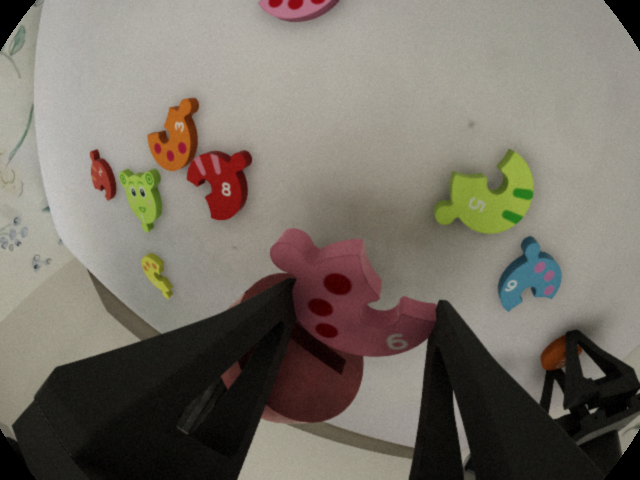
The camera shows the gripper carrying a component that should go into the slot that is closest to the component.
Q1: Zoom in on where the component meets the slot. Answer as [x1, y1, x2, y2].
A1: [200, 200, 470, 470]
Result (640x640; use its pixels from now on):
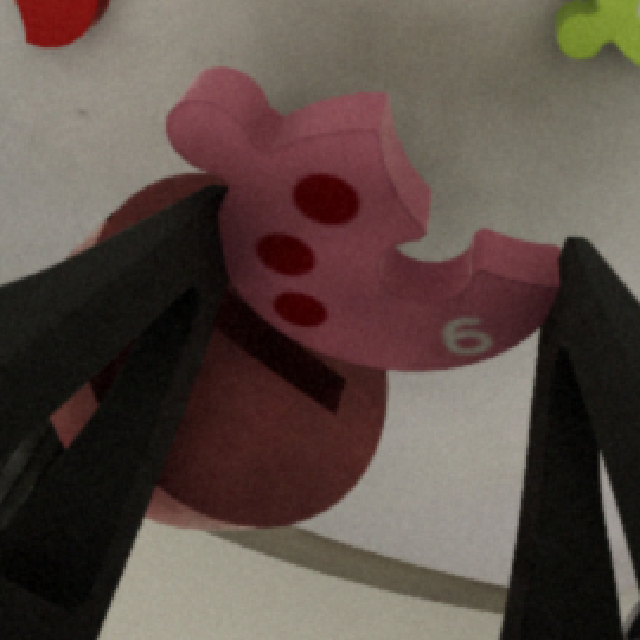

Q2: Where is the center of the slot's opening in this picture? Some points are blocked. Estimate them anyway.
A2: (260, 338)

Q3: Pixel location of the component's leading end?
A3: (281, 309)

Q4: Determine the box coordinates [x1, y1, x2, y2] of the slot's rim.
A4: [159, 250, 346, 415]

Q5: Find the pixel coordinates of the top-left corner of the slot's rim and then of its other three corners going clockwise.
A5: (180, 250), (346, 379), (335, 415), (159, 284)

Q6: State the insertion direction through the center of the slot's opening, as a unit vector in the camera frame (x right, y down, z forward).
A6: [-0.63, 0.54, 0.55]

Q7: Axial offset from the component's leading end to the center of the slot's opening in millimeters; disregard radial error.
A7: 14.3 mm

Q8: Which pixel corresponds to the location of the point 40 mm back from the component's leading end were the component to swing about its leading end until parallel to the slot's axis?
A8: (477, 203)

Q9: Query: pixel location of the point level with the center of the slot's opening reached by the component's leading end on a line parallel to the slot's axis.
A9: (231, 332)

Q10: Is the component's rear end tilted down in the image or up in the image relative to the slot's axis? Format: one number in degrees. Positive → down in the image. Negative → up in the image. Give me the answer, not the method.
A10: 1

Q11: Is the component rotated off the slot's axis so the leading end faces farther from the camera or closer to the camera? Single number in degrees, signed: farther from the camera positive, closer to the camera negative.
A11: 0

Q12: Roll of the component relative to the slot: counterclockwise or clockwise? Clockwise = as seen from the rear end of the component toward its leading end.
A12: Counterclockwise

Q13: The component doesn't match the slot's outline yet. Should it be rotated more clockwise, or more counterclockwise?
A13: It should be rotated more clockwise.

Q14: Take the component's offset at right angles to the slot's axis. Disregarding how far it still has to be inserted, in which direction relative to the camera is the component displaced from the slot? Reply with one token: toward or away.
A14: toward

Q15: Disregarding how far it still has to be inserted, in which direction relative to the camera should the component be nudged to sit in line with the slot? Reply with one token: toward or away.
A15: away
